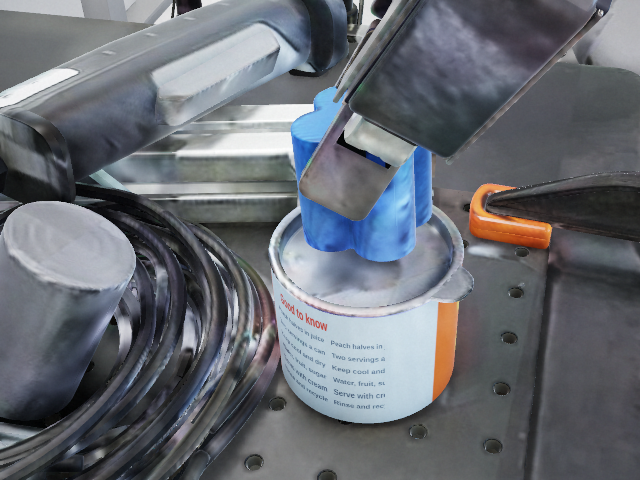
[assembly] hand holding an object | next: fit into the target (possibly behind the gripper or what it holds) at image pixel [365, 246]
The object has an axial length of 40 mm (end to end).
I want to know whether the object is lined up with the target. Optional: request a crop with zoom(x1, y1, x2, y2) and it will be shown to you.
zoom(240, 60, 520, 340)
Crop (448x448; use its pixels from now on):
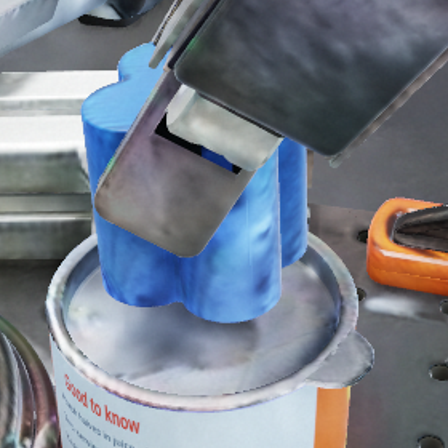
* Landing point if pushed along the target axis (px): (205, 297)
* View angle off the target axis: 50°

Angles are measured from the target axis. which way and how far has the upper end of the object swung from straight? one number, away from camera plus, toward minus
+3°

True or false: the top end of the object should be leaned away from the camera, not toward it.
False
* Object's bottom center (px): (205, 261)

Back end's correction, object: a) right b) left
a

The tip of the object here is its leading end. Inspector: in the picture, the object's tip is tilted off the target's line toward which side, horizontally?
Right
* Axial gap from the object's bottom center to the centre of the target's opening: 9 mm
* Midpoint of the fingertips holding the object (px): (155, 170)
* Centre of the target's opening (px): (200, 297)
